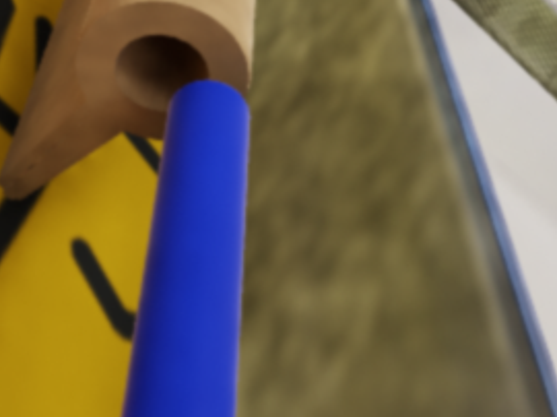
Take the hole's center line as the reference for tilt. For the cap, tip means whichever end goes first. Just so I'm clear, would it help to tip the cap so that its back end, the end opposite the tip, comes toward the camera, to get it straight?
Yes
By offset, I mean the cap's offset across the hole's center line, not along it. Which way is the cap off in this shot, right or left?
It's off to the right.
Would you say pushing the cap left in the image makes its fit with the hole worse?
No
